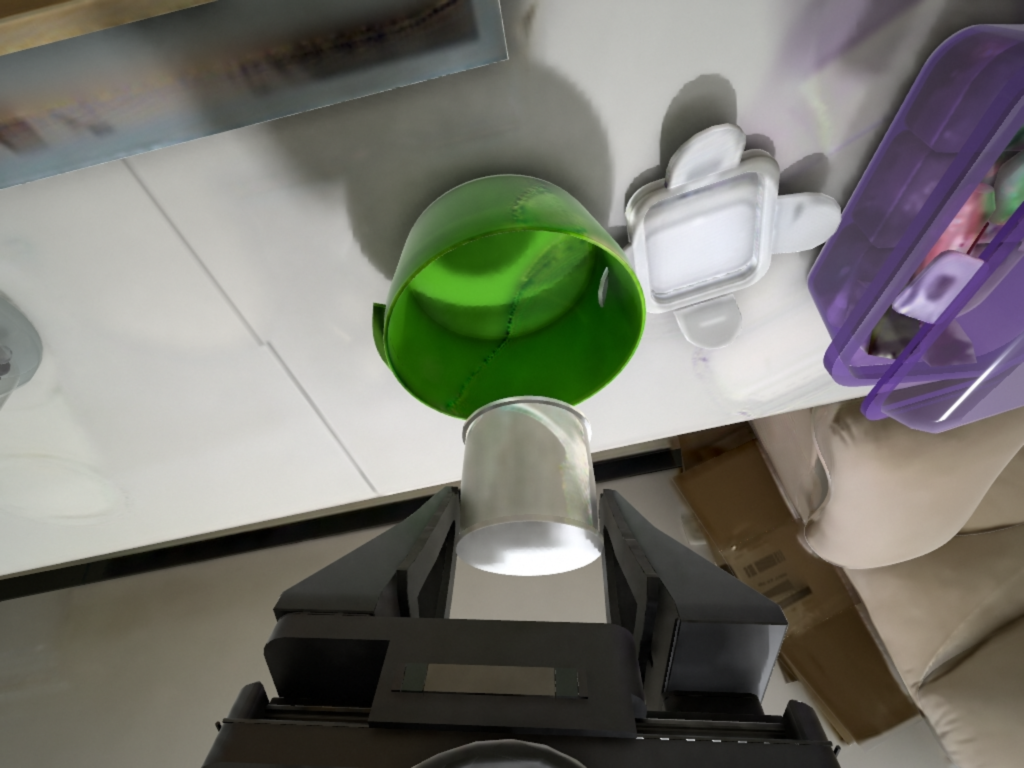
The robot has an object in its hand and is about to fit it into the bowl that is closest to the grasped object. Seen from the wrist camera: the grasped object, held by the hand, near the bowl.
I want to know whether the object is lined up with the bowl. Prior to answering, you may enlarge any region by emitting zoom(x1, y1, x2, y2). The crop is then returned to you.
zoom(280, 210, 770, 700)
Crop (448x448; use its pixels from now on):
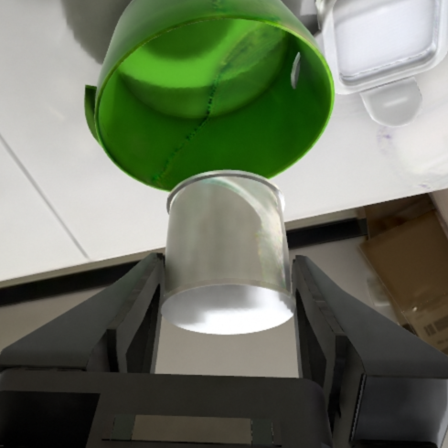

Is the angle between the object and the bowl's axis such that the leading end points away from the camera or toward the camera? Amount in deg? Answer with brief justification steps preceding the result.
If it were straight, the object would be seen about 54° from end-on
It's seen about 57° from end-on
Its tail end leans 57 - 54 = 3° away from the camera, so its leading end points toward the camera
=> Toward, 3°

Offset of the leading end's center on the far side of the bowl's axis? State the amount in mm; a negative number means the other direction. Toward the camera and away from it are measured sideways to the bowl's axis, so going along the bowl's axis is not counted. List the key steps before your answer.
Leading end at (225, 204), bowl at (217, 121)
Gap along the axis ≈ 25.4 mm
Pushed straight in, it lands at (217, 159)
Its miss has a component of 36.9 px away from the camera
Scale that way ≈ 1.58 px/mm
Offset = 36.9 / 1.58 = 23.4 mm
=> +23.4

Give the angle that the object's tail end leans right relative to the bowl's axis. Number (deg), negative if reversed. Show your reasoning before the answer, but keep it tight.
Leading end at (225, 204)
30 mm back along its center line: (226, 270)
If it were straight, that would be at (237, 267)
The difference has a component of 10.9 px left
At about 2.64 px/mm, that's 10.9 / 2.64 = 4.1 mm
Its tail end leans asin(4.1 / 30) = 8° that way, so its leading end points right
=> -8
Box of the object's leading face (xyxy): [167, 169, 284, 233]
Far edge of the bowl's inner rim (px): (230, 191)
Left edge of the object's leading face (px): (167, 208)
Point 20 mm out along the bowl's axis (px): (224, 157)
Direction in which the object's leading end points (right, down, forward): [0.00, -0.79, 0.62]
